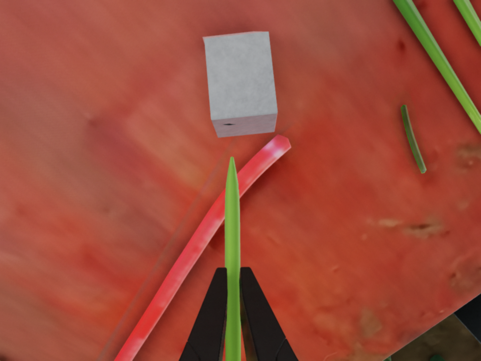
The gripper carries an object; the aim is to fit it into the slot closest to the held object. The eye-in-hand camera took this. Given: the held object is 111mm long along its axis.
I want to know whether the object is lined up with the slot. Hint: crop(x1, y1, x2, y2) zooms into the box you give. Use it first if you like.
crop(150, 110, 290, 250)
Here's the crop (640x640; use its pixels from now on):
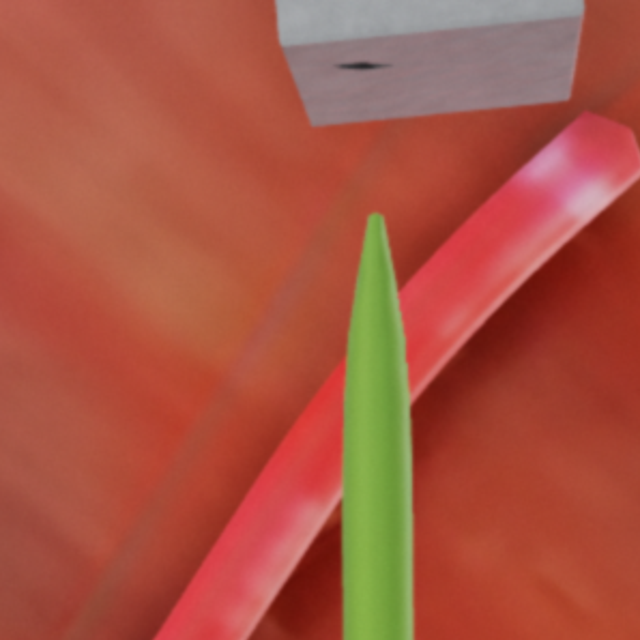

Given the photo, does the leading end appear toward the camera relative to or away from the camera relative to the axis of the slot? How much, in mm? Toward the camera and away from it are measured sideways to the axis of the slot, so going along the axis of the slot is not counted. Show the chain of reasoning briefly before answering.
Leading end at [376, 212], slot at [361, 66]
Gap along the axis ≈ 15.7 mm
Pushed straight in, it lands at [361, 58]
Its miss has a component of 7.6 px toward the camera
Scale that way ≈ 3.12 px/mm
Offset = 7.6 / 3.12 = 2.4 mm
=> Toward, 2.4 mm

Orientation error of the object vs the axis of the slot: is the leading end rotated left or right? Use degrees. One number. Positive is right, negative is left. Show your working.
Leading end at [376, 212]
30 mm back along its center line: [377, 522]
If it were straight, that would be at [404, 522]
The difference has a component of 26.1 px left
At about 10.64 px/mm, that's 26.1 / 10.64 = 2.5 mm
Its back end leans asin(2.5 / 30) = 5° that way, so its leading end points right
=> +5

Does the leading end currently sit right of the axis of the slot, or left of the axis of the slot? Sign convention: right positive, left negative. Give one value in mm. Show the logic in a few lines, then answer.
Leading end at [376, 212], slot at [361, 66]
Gap along the axis ≈ 15.7 mm
Pushed straight in, it lands at [361, 58]
Its miss has a component of 1.0 px right
Scale that way ≈ 10.07 px/mm
Offset = 1.0 / 10.07 = 0.1 mm
=> +0.1

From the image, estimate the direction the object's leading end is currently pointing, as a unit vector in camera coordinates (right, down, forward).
[-0.01, -0.98, 0.20]
